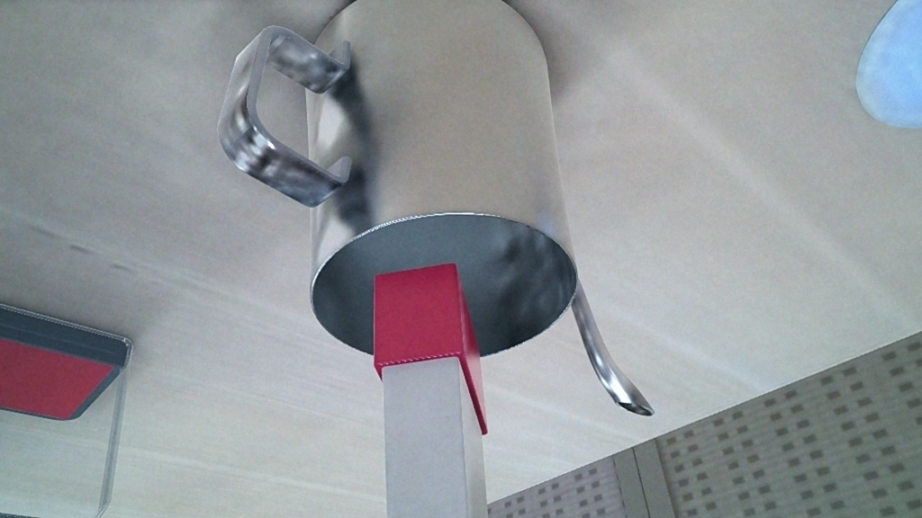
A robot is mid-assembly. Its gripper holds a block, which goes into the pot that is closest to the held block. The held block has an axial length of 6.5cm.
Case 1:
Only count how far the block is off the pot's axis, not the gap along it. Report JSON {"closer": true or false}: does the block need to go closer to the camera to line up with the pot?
{"closer": false}
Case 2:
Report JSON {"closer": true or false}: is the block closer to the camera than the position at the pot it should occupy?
{"closer": true}
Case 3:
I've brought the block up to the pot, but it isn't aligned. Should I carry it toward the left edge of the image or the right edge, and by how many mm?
The right edge, 3.7 mm
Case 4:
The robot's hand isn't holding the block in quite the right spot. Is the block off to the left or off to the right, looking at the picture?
It's off to the left.
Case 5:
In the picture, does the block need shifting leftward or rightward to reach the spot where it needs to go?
It needs shifting rightward.
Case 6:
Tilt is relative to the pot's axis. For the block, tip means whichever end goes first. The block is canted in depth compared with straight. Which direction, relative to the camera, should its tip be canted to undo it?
Toward the camera
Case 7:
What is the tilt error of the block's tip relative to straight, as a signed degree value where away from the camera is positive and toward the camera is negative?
+2°
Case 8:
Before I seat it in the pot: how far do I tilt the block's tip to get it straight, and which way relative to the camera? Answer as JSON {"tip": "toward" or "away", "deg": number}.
{"tip": "toward", "deg": 2}
